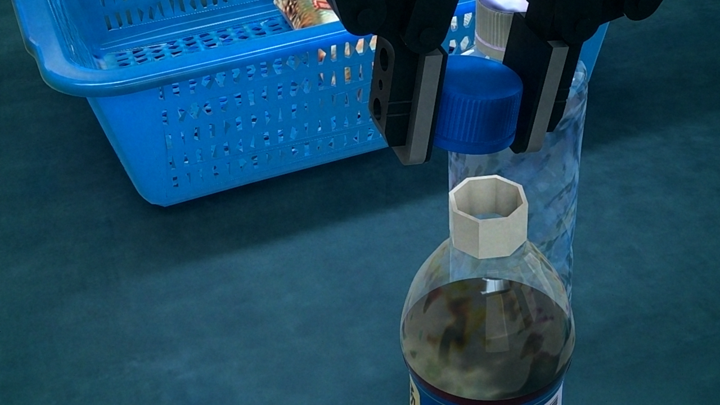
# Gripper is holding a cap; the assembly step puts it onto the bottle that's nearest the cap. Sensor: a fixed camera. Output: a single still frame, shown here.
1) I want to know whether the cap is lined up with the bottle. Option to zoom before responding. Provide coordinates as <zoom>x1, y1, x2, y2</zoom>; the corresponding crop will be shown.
<zoom>300, 10, 550, 260</zoom>
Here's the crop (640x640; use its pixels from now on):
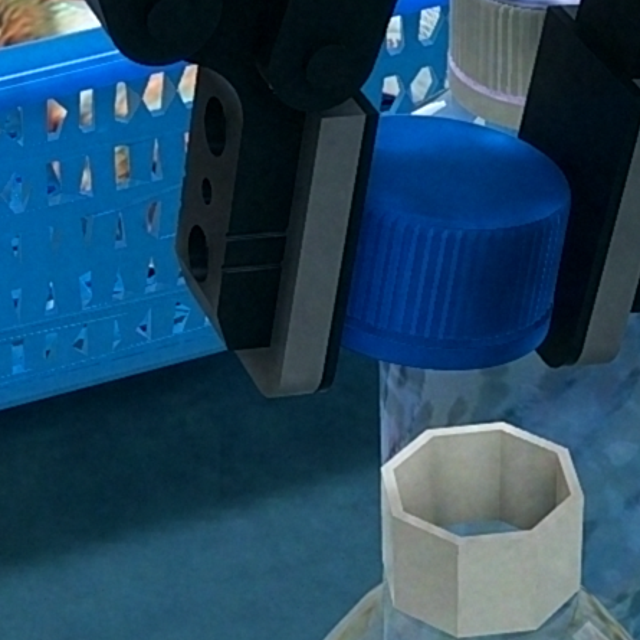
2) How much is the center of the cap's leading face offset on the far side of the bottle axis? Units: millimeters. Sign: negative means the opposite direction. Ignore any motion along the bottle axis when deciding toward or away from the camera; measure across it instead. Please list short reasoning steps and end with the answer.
Bottom at (417, 305), bottle at (480, 482)
Gap along the axis ≈ 28.8 mm
Pushed straight on, it lands at (419, 501)
Its miss has a component of 19.3 px to the near side
Scale that way ≈ 4.99 px/mm
Offset = 19.3 / 4.99 = 3.9 mm
=> -3.9
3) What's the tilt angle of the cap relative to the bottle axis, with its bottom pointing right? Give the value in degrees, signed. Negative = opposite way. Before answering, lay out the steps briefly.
Bottom at (417, 305)
10 mm back along its center line: (431, 228)
If it were straight, that would be at (417, 232)
The difference has a component of 14.2 px right
At about 8.8 px/mm, that's 14.2 / 8.8 = 1.6 mm
Its top leans asin(1.6 / 10) = 9° that way, so its bottom points left
=> -9
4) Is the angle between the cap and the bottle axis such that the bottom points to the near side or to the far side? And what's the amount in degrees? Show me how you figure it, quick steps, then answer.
If it were straight, the cap would be seen about 56° from end-on
It's seen about 63° from end-on
Its top leans 63 - 56 = 7° to the far side, so its bottom points to the near side
=> 7° to the near side
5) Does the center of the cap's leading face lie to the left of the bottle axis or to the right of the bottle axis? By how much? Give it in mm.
7.5 mm left
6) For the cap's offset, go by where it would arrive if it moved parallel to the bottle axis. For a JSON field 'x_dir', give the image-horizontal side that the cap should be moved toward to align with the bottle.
right
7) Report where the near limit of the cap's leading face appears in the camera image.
(418, 370)
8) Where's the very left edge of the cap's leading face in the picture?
(287, 287)
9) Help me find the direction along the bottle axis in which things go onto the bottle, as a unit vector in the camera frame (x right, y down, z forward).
[0.06, 0.79, 0.61]
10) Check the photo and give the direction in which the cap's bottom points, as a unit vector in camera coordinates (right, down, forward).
[-0.11, 0.84, 0.53]
